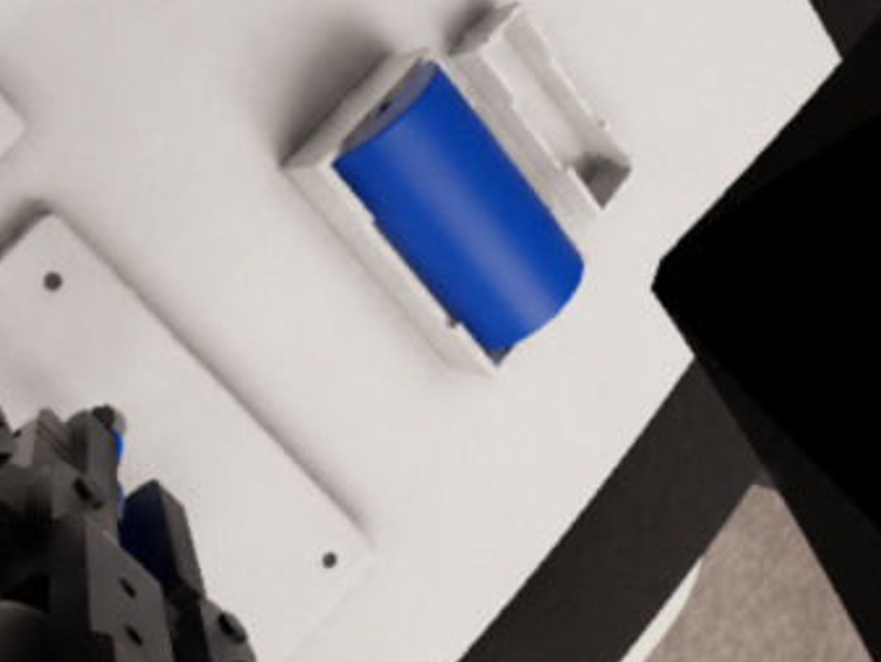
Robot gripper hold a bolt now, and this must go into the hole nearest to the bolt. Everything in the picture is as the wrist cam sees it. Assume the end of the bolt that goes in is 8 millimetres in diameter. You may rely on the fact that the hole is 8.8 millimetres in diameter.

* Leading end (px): x=101, y=443
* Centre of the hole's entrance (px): x=105, y=426
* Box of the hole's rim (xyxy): [84, 405, 126, 447]
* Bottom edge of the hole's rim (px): x=105, y=447
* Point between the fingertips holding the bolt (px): x=89, y=508
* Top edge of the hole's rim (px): x=105, y=404
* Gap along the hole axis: 14.4 mm
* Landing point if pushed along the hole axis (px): x=85, y=428
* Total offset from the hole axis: 4.1 mm
